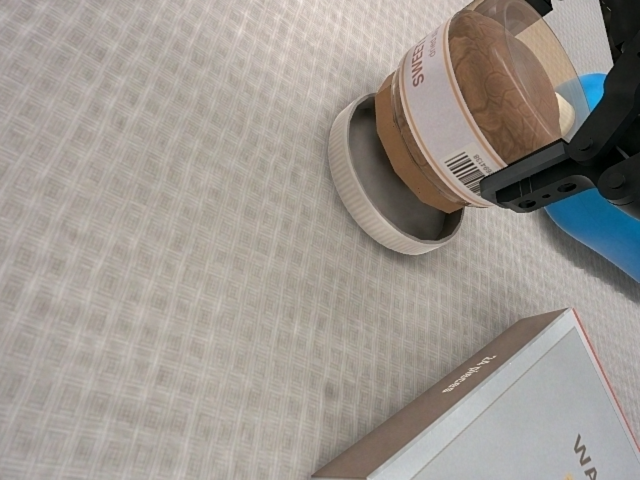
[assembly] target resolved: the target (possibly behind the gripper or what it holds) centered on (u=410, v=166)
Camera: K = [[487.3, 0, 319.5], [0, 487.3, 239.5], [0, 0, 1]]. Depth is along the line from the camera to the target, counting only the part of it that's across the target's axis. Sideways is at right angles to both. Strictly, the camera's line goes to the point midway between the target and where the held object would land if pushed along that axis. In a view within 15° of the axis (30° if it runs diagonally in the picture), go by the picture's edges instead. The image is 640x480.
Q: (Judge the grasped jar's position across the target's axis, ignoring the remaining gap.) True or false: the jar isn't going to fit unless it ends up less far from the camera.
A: True
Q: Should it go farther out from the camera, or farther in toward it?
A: Farther in toward the camera, 17 mm.
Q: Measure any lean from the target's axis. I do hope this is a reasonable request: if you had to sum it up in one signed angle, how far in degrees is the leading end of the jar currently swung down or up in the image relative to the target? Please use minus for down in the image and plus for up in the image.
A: +2°
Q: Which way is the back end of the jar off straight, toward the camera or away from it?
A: Away from the camera, by 2°.
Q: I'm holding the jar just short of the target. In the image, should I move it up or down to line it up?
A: down
